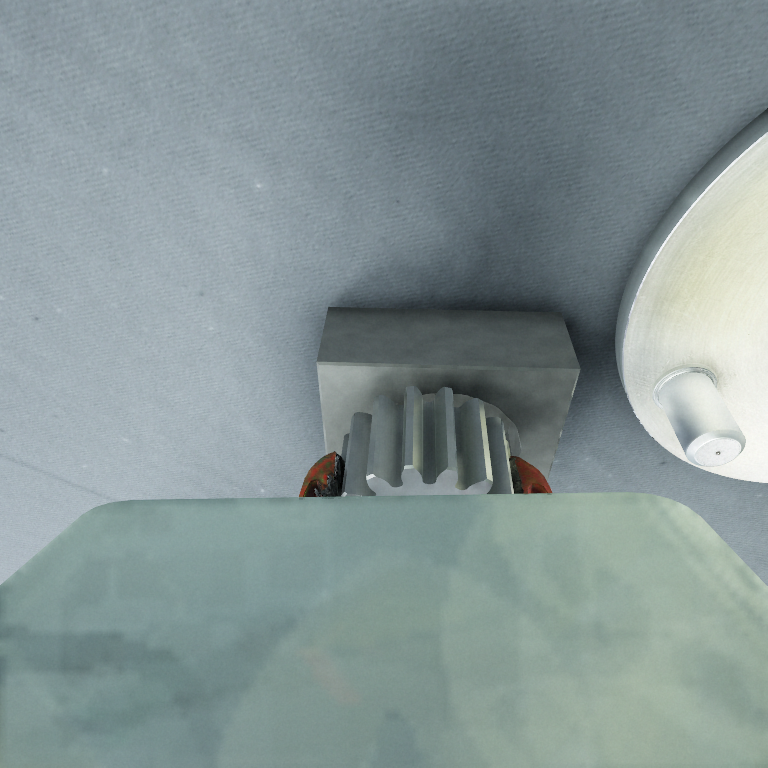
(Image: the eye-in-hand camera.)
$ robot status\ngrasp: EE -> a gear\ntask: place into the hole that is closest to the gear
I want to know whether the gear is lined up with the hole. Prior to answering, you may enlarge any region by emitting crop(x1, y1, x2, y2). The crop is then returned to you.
crop(220, 170, 630, 580)
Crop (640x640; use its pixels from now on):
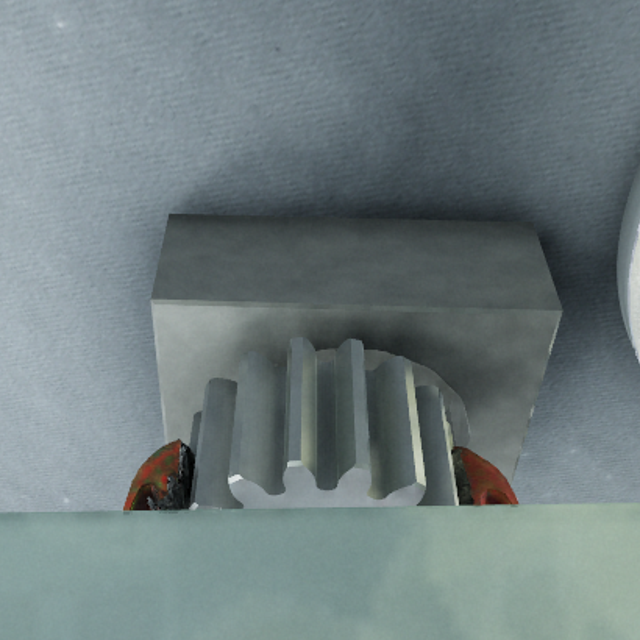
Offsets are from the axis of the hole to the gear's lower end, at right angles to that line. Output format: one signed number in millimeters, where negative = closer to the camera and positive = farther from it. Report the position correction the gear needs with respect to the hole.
12.1
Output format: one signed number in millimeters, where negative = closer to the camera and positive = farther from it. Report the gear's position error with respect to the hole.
-12.1
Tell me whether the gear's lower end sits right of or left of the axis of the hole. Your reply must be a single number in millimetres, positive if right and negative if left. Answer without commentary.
-4.3
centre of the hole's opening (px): (345, 439)
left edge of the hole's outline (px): (222, 441)
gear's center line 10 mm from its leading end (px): (320, 474)
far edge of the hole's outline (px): (346, 516)
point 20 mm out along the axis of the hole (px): (348, 529)
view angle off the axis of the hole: 47.8°
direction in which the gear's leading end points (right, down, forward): [0.05, -0.66, 0.75]
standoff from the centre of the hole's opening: 8.3 mm
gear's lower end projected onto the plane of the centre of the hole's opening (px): (319, 393)
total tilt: 0.4°
